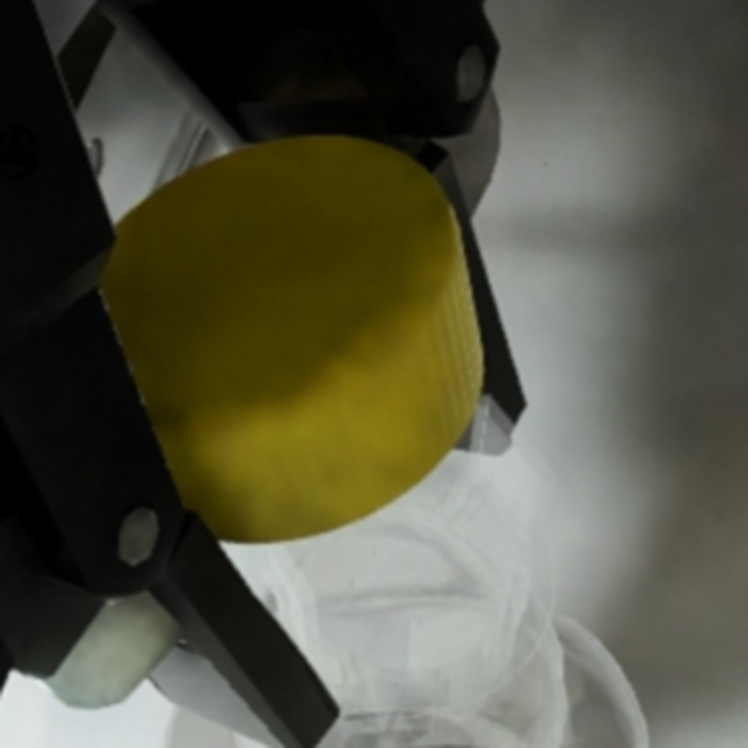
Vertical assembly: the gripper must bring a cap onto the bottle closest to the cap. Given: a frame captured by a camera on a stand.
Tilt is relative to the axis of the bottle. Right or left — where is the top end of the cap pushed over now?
It is pushed over to the left.

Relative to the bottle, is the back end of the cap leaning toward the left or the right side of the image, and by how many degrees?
Toward the left side, 11 degrees

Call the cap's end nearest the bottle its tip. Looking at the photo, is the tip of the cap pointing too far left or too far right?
It's pointing too far right.

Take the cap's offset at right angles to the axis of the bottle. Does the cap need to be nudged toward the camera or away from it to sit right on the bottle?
Toward it

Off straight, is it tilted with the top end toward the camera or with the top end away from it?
Top away

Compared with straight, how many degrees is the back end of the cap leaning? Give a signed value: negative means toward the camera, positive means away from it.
+7°

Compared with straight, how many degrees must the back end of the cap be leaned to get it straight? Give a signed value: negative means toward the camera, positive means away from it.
-7°

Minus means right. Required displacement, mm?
-9.9 mm
